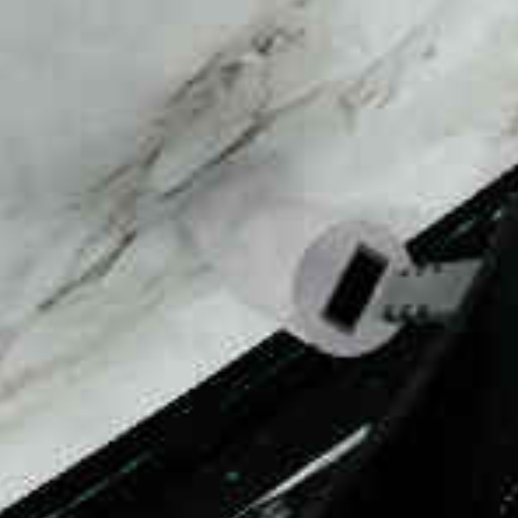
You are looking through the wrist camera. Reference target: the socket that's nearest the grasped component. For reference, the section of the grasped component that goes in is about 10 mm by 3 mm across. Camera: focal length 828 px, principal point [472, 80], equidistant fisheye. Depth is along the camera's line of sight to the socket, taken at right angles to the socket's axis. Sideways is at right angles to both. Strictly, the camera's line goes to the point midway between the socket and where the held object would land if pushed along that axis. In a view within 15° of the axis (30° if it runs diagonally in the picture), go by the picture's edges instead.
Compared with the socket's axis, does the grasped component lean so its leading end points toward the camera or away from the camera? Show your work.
Leading end at [381, 297]
10 mm back along its center line: [422, 293]
If it were straight, that would be at [412, 309]
The difference has a component of 4.9 px away from the camera
At about 4.84 px/mm, that's 4.9 / 4.84 = 1.0 mm
Its tail end leans asin(1.0 / 10) = 6° that way, so its leading end points toward the camera
So: Toward

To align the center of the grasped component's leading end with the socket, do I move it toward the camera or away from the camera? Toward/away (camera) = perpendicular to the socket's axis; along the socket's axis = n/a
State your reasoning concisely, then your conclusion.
Leading end at [381, 297], socket at [355, 289]
Gap along the axis ≈ 14.2 mm
Pushed straight in, it lands at [343, 282]
Its miss has a component of 13.3 px toward the camera
Scale that way ≈ 4.47 px/mm
Offset = 13.3 / 4.47 = 3.0 mm
So: Away

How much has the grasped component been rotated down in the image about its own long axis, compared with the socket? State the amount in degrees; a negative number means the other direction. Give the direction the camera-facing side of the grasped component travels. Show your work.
Across its leading end, its midline runs from [372, 319] to [390, 275]
Matched to the socket, that would run from [375, 320] to [388, 274]
So it's rolled about 8° up in the image
So: -8
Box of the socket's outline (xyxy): [324, 248, 385, 328]
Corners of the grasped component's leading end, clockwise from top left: [387, 272], [394, 279], [376, 322], [368, 315]
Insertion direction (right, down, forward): [-0.60, 0.01, 0.80]
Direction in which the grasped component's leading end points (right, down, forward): [-0.75, 0.23, 0.62]
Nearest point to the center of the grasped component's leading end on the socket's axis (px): [394, 304]
